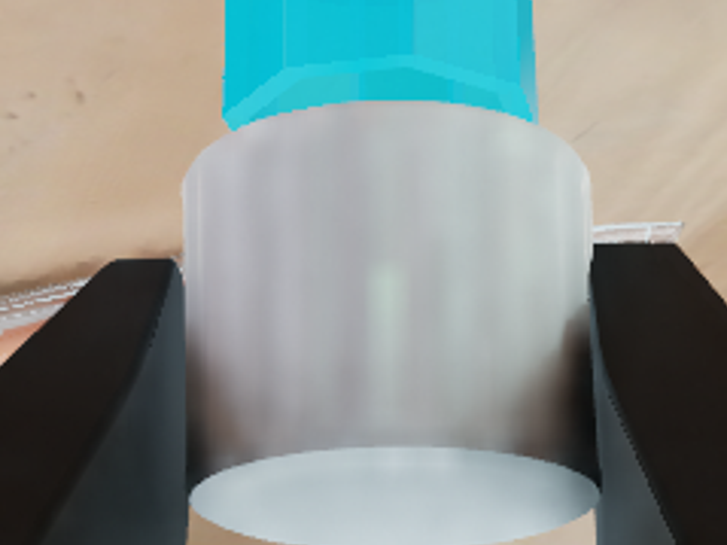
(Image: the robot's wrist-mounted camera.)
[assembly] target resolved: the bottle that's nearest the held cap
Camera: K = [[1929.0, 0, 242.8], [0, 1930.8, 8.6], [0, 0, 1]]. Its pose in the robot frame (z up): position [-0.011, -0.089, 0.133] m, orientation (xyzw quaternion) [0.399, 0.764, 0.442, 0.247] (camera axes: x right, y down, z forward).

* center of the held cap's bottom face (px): [384, 184]
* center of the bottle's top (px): [381, 128]
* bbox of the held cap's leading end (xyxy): [182, 98, 589, 256]
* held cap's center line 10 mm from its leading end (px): [389, 354]
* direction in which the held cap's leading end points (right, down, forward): [0.01, -0.88, 0.47]
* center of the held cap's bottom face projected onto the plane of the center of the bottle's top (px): [383, 146]

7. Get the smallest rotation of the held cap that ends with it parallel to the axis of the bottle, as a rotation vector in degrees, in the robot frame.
[1, 0, 0]

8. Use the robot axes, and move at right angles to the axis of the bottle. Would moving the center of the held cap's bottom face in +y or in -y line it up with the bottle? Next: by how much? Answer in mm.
1.6 mm -y

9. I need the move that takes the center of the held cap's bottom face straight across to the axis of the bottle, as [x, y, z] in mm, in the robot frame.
[-1.9, -1.6, 0.0]

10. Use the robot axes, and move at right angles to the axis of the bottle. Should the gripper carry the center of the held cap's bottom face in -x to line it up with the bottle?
yes

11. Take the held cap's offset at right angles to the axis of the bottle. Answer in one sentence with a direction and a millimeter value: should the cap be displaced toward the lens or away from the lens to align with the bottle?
It should be displaced 2.5 mm toward the lens.

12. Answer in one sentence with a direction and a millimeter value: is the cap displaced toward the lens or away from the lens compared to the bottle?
It is displaced 2.5 mm away from the lens.

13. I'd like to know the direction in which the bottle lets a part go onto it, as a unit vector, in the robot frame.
[0.00, 0.00, -1.00]
